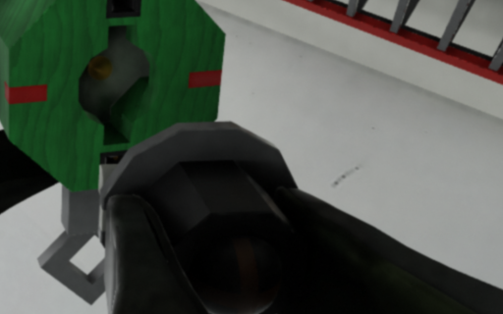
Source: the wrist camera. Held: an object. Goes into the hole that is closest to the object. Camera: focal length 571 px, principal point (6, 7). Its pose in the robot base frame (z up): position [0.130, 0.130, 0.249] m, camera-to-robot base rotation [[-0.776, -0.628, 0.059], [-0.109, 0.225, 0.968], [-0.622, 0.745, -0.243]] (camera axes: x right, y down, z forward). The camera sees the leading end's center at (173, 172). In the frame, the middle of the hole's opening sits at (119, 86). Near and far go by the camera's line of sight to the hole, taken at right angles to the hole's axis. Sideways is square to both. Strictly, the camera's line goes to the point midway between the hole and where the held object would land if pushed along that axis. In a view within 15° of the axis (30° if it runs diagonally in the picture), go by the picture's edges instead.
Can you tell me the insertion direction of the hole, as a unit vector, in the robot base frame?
[0.37, 0.89, -0.28]

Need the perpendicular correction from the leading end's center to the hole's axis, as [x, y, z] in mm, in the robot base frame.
[1.4, -2.3, -5.6]

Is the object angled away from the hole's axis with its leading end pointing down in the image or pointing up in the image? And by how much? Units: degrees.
up, 9 deg

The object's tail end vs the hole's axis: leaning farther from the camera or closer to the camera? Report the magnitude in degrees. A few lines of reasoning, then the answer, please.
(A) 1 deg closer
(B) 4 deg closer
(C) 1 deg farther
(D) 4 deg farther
Leading end at (173, 172)
30 mm back along its center line: (229, 267)
If it were straight, that would be at (255, 257)
The difference has a component of 9.0 px closer to the camera
At about 4.23 px/mm, that's 9.0 / 4.23 = 2.1 mm
Its tail end leans asin(2.1 / 30) = 4° that way, so its leading end points farther from the camera
Answer: B

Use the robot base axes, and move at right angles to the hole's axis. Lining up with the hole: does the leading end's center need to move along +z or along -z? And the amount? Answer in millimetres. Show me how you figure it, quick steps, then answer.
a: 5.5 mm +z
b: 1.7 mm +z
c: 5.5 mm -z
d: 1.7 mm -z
Move down in the image ≈ -5.8 mm, along [0.10, 0.26, 0.96]
Move farther from the camera ≈ -2.2 mm, along [-0.92, 0.38, -0.01]
z: -5.8 × 0.96 + -2.2 × -0.01 = -5.5 mm
Answer: c

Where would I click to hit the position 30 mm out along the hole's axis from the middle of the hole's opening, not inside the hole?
(168, 132)

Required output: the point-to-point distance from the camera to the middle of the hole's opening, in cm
17.1 cm

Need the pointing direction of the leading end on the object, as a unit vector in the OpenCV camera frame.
[-0.05, -0.29, 0.95]

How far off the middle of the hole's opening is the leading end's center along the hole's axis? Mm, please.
38.2 mm

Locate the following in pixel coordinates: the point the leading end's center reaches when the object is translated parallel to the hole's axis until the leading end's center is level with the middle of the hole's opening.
(109, 105)

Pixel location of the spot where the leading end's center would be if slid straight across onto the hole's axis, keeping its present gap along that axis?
(186, 148)
